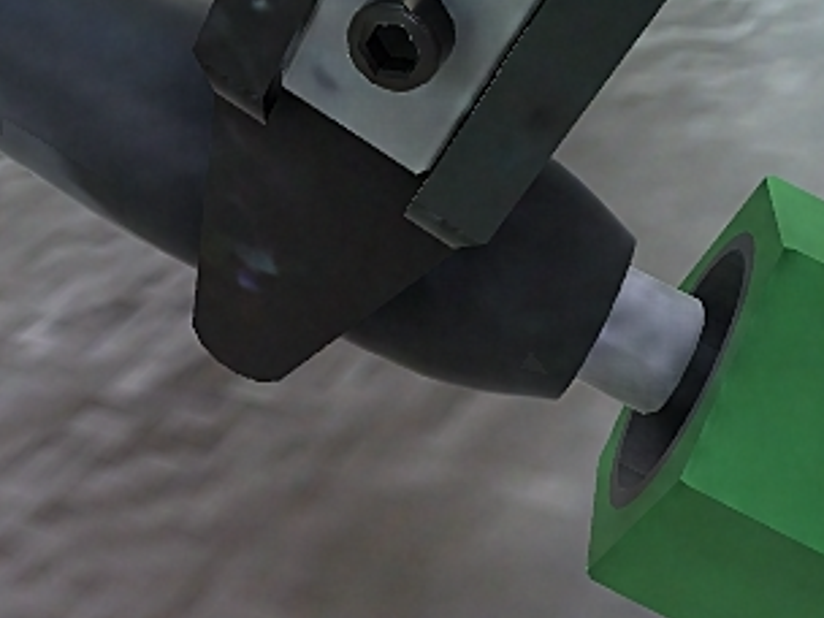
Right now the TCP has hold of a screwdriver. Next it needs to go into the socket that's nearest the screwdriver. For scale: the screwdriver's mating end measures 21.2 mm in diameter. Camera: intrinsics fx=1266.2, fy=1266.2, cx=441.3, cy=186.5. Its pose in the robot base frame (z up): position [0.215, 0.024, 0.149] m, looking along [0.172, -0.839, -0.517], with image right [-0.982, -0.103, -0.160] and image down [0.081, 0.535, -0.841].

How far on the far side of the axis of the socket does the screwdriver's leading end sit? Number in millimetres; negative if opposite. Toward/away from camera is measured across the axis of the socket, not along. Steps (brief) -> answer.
Leading end at (677, 359), socket at (678, 367)
Gap along the axis ≈ 1.2 mm
Pushed straight in, it lands at (690, 366)
Its miss has a component of 9.9 px closer to the camera
Scale that way ≈ 2.53 px/mm
Offset = 9.9 / 2.53 = 3.9 mm
Answer: -3.9
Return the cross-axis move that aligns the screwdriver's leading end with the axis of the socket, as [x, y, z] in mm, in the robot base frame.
[1.0, -2.9, -2.6]
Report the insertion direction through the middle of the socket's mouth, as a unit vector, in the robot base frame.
[-0.85, 0.17, -0.51]
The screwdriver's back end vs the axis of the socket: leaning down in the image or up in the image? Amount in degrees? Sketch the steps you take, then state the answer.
Leading end at (677, 359)
50 mm back along its center line: (134, 88)
If it were straight, that would be at (134, 87)
The difference has a component of 1.5 px down in the image
At about 12.09 px/mm, that's 1.5 / 12.09 = 0.1 mm
Its back end leans asin(0.1 / 50) = 0° that way
Answer: 0°
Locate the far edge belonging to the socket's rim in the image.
(656, 356)
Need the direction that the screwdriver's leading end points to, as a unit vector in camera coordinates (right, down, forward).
[0.90, 0.44, -0.03]
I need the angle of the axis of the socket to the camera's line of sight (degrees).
78
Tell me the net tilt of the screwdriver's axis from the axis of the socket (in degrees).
0
